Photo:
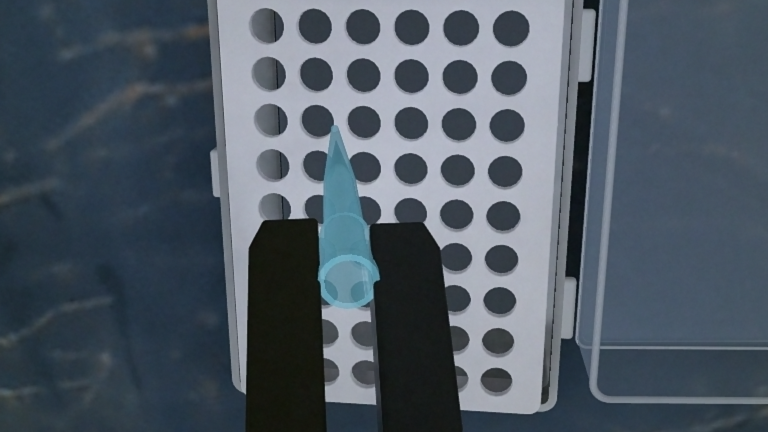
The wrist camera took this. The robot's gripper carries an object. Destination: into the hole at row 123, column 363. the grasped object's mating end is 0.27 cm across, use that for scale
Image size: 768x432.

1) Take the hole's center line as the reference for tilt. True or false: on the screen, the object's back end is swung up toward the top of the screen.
False
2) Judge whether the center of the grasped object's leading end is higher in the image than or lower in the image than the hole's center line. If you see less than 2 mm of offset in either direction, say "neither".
neither
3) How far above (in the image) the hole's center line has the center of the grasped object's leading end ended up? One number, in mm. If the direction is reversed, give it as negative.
-0.5
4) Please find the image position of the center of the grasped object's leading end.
(334, 128)
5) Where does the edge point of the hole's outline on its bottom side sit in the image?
(363, 140)
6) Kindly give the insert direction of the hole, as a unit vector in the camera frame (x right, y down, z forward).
[0.12, -0.32, 0.94]
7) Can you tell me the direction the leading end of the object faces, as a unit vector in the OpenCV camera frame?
[-0.08, -0.42, 0.90]
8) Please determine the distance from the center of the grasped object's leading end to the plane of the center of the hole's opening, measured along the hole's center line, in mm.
3.8 mm
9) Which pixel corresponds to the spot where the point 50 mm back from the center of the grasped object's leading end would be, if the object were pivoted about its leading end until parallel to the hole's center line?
(282, 196)
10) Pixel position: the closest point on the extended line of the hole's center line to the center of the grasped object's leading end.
(360, 127)
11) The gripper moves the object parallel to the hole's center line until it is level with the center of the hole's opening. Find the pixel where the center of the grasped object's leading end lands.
(337, 124)
